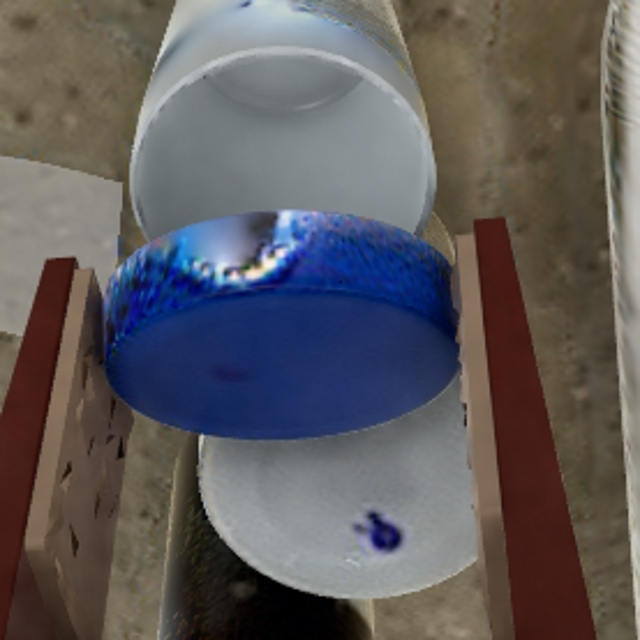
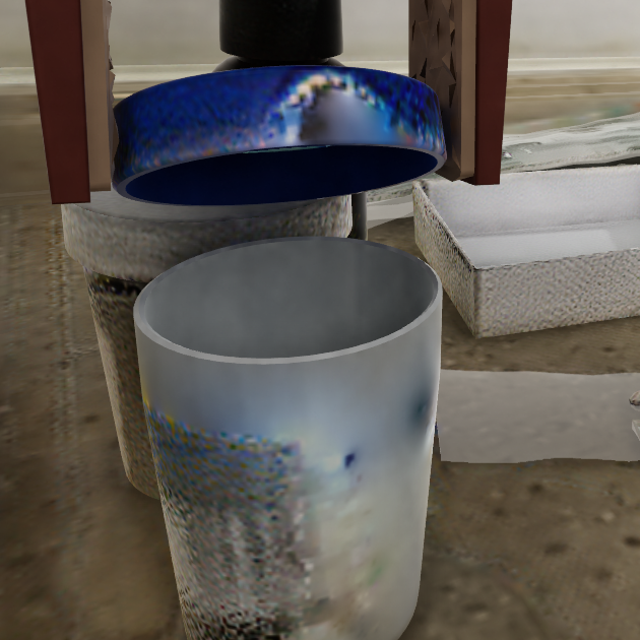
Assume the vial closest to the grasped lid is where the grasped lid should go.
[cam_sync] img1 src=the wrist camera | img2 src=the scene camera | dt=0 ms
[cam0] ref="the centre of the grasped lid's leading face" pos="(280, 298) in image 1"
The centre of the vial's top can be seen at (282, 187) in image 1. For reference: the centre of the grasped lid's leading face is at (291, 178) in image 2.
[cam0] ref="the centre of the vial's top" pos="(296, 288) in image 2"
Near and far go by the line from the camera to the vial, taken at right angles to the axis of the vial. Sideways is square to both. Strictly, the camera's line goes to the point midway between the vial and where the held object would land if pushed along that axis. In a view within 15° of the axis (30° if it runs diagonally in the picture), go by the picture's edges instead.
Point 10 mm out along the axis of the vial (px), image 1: (282, 231)
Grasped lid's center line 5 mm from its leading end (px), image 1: (282, 337)
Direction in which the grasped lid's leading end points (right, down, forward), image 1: [-0.03, -0.85, 0.52]
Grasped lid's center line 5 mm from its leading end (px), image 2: (287, 141)
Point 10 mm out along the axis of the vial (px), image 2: (294, 215)
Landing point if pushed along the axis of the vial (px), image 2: (294, 265)
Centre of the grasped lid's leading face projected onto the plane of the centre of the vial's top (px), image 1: (281, 242)

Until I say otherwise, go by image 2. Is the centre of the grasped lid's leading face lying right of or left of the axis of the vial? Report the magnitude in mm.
Left, 0.2 mm

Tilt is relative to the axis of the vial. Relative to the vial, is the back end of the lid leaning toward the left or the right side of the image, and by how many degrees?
Toward the left side, 4 degrees

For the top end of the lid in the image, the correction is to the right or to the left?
right

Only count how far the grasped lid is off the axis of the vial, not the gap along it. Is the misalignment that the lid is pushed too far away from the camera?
Yes

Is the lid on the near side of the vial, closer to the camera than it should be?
No

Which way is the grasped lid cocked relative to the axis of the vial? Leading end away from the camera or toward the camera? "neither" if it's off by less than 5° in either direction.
Toward
